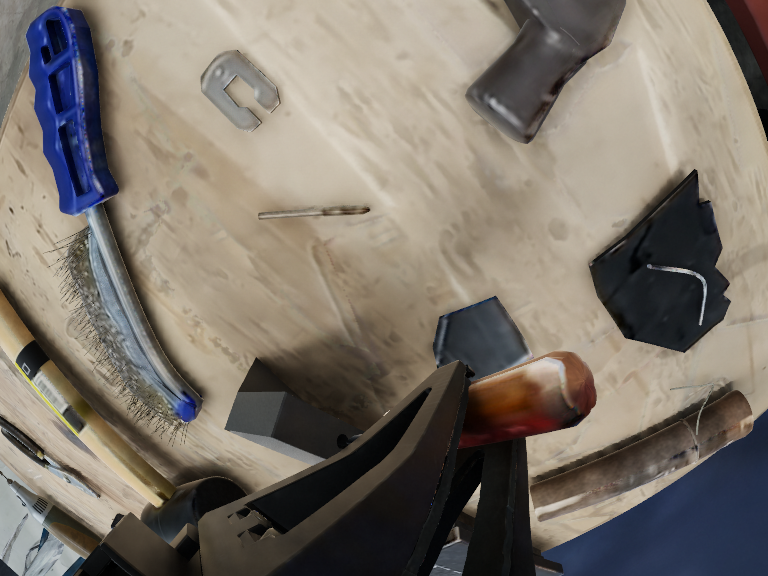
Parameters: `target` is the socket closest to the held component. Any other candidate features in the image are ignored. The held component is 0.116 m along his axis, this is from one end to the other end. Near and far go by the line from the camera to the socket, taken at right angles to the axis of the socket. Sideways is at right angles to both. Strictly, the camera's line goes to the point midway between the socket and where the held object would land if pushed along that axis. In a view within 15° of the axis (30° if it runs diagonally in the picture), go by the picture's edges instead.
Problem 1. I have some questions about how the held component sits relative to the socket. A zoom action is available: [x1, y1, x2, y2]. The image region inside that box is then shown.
[280, 400, 380, 500]
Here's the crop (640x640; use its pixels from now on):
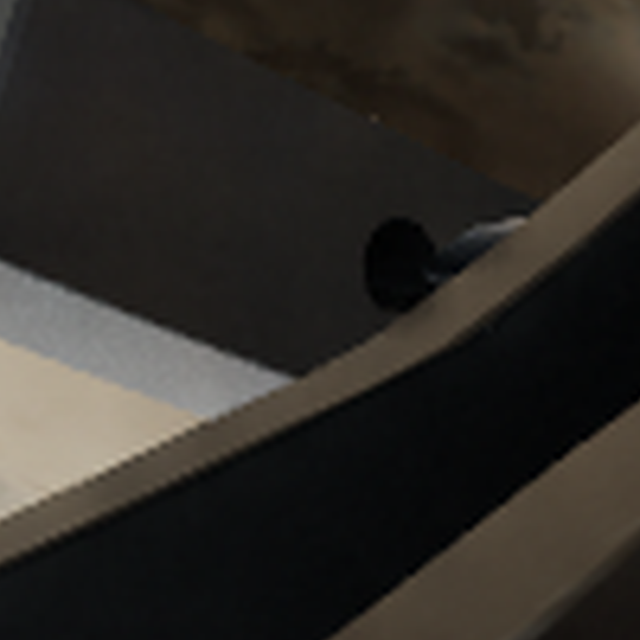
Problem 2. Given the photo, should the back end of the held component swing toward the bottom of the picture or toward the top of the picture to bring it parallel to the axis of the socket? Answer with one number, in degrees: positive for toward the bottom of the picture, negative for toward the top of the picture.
6
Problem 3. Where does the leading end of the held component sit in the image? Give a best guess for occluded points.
[431, 268]
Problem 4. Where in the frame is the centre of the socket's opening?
[400, 267]
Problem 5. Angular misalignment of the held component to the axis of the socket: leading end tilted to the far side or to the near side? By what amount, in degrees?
Can't tell exactly from this view: probably between 3° to the near side and 28° to the far side. A closer look or another angle would help.
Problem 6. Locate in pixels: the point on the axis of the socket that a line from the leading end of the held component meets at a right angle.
[431, 269]
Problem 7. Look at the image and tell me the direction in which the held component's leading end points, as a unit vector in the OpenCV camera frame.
[-0.50, 0.41, 0.76]
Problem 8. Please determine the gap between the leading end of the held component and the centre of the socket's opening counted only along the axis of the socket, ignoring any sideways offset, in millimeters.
3
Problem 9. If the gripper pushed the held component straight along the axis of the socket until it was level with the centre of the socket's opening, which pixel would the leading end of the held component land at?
[401, 265]
